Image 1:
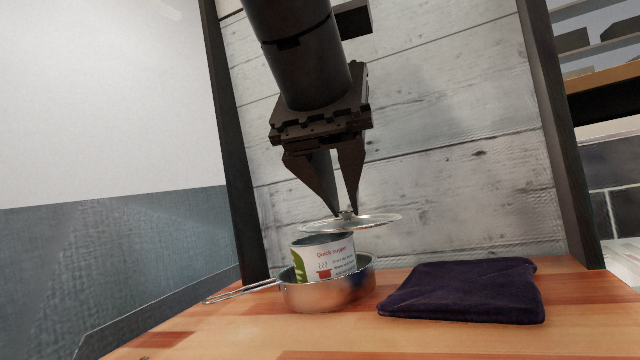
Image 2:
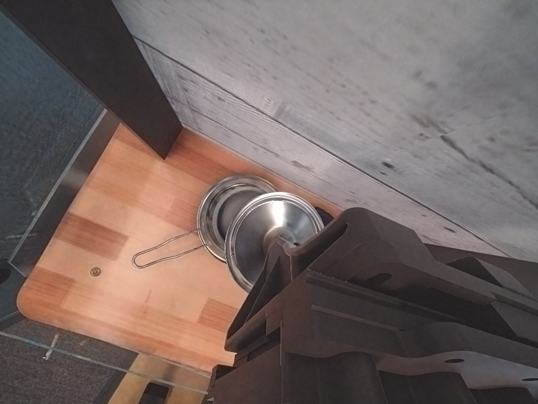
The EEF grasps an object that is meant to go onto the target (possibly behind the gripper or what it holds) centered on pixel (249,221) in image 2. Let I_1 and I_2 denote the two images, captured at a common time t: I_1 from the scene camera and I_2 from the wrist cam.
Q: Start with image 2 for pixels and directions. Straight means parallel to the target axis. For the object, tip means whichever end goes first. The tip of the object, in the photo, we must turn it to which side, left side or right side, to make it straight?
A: right
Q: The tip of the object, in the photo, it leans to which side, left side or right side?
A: left
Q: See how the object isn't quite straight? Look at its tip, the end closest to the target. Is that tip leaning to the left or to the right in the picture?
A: Left
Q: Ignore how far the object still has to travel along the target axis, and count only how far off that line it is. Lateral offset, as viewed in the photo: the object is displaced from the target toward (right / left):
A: Right
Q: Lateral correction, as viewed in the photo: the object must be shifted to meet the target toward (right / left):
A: Left
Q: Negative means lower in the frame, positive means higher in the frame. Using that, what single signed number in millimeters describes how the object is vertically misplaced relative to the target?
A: -20.1 mm
